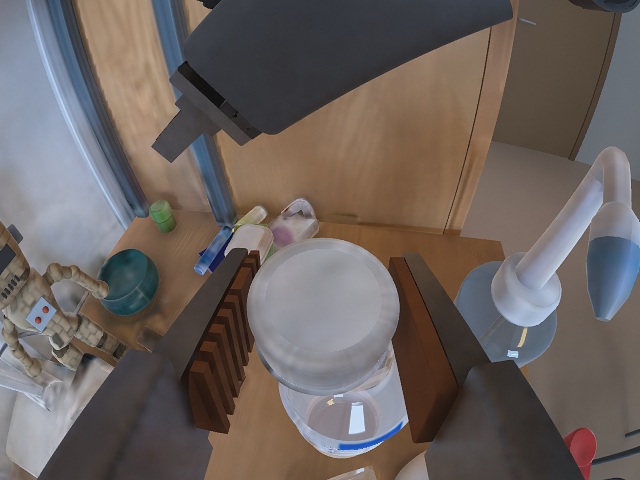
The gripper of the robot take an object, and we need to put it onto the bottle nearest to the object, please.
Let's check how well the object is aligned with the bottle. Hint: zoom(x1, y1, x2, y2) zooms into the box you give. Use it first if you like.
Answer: zoom(210, 250, 440, 480)
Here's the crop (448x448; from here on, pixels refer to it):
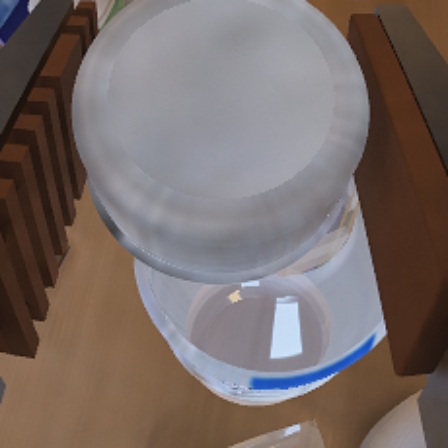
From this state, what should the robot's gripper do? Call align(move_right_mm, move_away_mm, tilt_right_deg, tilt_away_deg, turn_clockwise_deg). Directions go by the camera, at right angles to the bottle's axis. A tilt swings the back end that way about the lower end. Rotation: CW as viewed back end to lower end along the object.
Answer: align(9.3, 6.4, -3, 4, 0)
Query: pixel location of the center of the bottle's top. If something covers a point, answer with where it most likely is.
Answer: (288, 181)
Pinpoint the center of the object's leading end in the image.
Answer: (218, 156)
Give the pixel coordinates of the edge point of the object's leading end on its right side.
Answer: (348, 164)
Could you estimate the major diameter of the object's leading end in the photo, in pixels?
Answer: 260 px
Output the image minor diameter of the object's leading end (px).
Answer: 240 px
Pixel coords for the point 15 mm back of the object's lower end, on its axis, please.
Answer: (221, 99)
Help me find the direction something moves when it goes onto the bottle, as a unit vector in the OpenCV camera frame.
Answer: [0.04, 0.67, 0.74]
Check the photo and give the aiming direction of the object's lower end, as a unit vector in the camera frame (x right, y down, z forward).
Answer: [-0.01, 0.61, 0.79]
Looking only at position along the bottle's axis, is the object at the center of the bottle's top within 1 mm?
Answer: no
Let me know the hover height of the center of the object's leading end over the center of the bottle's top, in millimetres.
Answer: 21.6 mm
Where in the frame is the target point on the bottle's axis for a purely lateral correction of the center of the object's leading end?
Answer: (300, 112)
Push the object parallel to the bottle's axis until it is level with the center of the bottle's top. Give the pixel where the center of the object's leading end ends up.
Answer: (223, 217)
